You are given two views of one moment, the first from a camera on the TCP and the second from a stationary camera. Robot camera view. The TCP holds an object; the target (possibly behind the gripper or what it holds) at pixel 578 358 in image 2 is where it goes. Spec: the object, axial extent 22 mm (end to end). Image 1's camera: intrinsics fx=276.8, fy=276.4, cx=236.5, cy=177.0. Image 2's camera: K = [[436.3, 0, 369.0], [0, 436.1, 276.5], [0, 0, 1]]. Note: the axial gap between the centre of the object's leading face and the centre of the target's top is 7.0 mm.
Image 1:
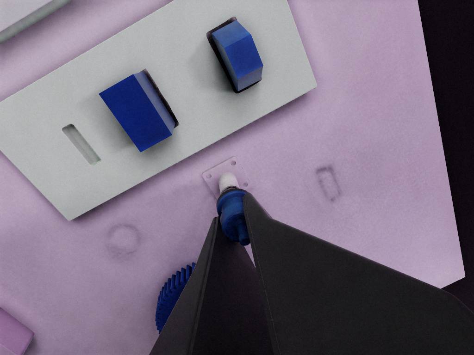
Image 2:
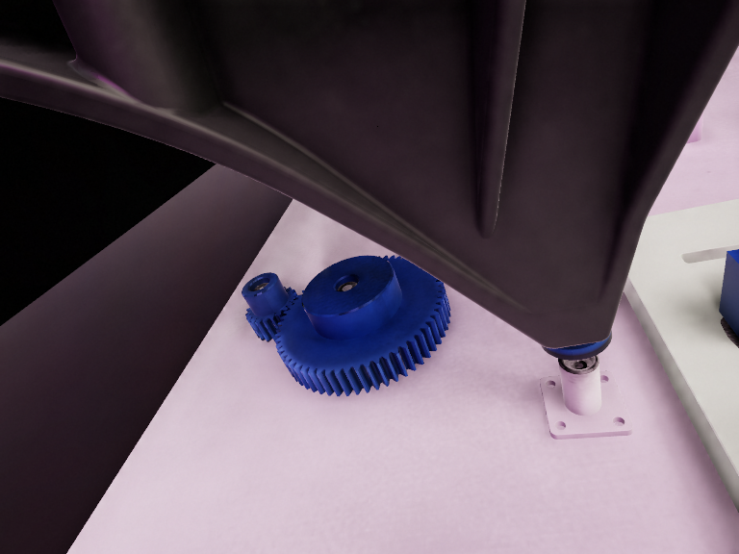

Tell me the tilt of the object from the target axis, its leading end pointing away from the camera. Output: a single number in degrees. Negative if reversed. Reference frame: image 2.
0

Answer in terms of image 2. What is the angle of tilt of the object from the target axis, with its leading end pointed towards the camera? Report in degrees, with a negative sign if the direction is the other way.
0

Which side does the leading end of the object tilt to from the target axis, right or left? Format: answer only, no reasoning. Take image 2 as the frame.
right
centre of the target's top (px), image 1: (231, 195)
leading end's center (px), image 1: (234, 203)
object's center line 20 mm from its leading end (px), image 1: (244, 237)
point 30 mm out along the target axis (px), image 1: (243, 238)
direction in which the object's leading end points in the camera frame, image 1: [-0.16, -0.47, 0.87]
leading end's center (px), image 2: (574, 337)
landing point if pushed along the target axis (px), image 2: (577, 359)
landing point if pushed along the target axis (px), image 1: (232, 195)

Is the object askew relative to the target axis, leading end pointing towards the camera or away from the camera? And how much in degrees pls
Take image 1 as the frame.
towards, 5°

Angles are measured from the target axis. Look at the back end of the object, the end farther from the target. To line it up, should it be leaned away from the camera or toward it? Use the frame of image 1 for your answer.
Toward it
